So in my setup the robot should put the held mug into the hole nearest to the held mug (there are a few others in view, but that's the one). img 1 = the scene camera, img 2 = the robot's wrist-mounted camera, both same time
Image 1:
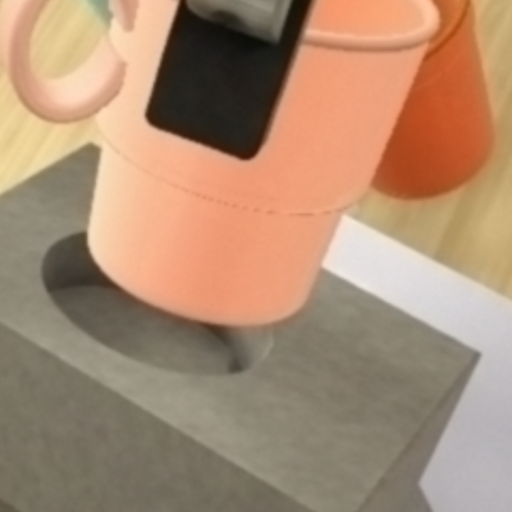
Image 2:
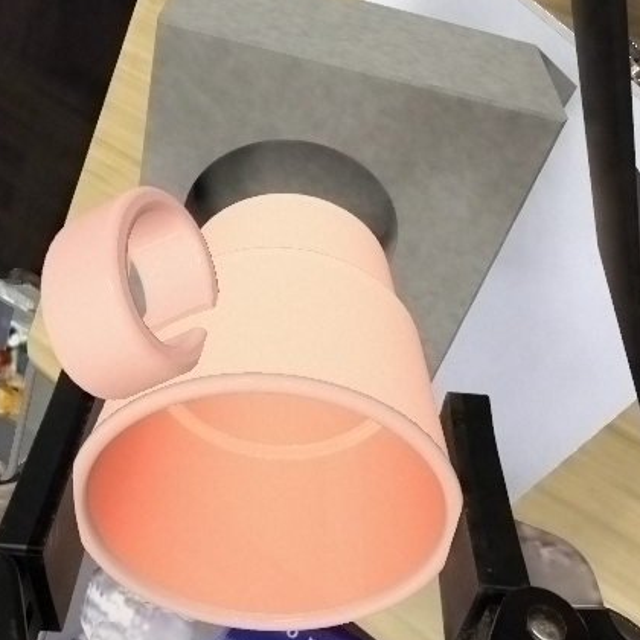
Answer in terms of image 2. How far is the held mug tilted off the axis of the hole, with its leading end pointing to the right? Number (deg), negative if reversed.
-1
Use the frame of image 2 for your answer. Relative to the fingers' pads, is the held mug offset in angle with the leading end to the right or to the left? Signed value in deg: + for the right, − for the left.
0
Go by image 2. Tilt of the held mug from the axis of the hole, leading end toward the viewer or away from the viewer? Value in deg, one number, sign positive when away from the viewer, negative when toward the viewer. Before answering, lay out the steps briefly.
Leading end at (287, 278)
50 mm back along its center line: (272, 446)
If it were straight, that would be at (265, 460)
The difference has a component of 13.9 px toward the viewer
At about 3.43 px/mm, that's 13.9 / 3.43 = 4.1 mm
Its rear end leans asin(4.1 / 50) = 5° that way, so its leading end points away from the viewer
Answer: 5
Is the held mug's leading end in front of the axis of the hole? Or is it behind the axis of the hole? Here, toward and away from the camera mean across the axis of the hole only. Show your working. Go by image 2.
Image 2: leading end at (287, 278), hole at (289, 233)
Image 1: leading end at (195, 268), hole at (157, 298)
Let g be the gap along the axis, d the offset away from image 2's camera, and s the offset to the right in image 2
s ≈ 0.7 mm
In image 2 it looks 10.3 mm out along the axis: 0.61 g + 0.79 d = 10.3
In image 1 it looks 8.8 mm out along the axis: 0.86 g - 0.08 d + 0.5 s = 8.8
Solving: g = 10.3 mm, d = 5.1 mm
Answer: behind
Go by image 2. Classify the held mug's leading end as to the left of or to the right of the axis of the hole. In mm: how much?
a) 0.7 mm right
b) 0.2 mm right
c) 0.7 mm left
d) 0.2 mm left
a
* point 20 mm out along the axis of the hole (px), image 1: (187, 220)
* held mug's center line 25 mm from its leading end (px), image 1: (226, 162)
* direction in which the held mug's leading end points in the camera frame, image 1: [-0.20, 0.89, 0.40]
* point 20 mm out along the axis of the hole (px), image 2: (282, 289)
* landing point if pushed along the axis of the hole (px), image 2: (290, 250)
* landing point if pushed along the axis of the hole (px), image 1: (180, 308)
